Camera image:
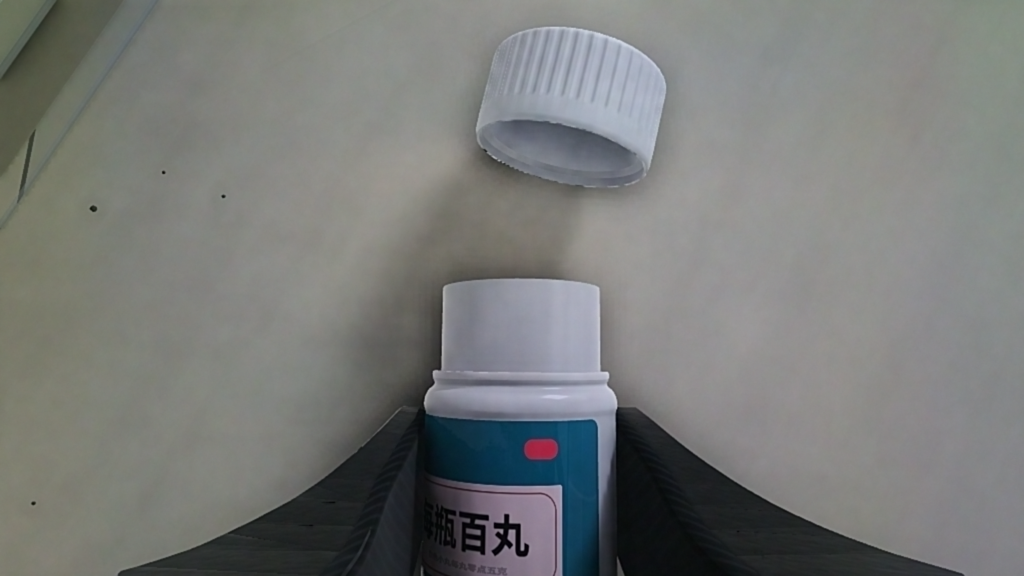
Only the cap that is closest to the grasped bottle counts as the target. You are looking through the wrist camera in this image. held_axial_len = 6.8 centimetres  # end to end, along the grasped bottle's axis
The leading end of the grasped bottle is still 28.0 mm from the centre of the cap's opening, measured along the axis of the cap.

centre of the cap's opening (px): x=560, y=156
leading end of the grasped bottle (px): x=521, y=289
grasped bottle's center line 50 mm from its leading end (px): x=519, y=556
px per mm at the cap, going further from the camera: 1.7
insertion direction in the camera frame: [0.23, -0.97, 0.10]
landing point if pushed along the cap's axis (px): x=552, y=155
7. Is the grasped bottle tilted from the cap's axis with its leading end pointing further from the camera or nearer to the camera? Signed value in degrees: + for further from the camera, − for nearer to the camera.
1
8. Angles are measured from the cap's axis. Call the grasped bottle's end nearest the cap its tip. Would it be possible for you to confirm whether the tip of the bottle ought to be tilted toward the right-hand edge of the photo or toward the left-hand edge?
It ought to be tilted toward the right-hand edge.
